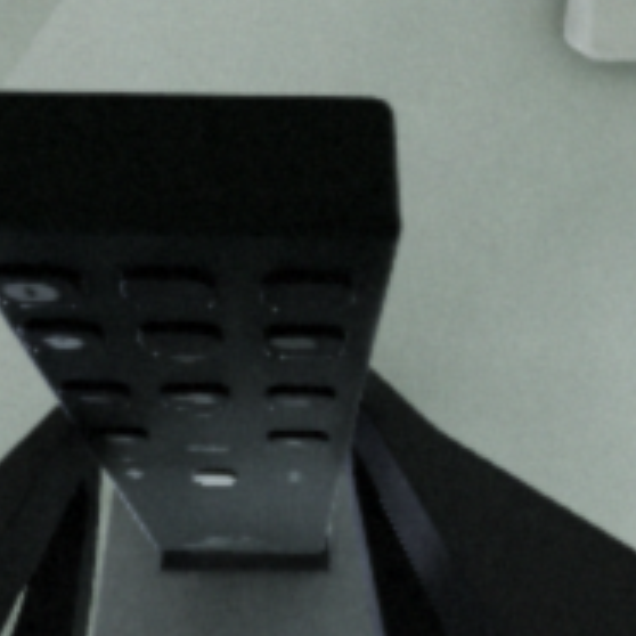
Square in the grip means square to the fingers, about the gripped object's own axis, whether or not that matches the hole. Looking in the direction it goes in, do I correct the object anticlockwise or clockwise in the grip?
anticlockwise
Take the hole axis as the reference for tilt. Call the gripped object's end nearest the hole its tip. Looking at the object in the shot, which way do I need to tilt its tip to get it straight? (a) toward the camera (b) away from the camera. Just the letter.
a
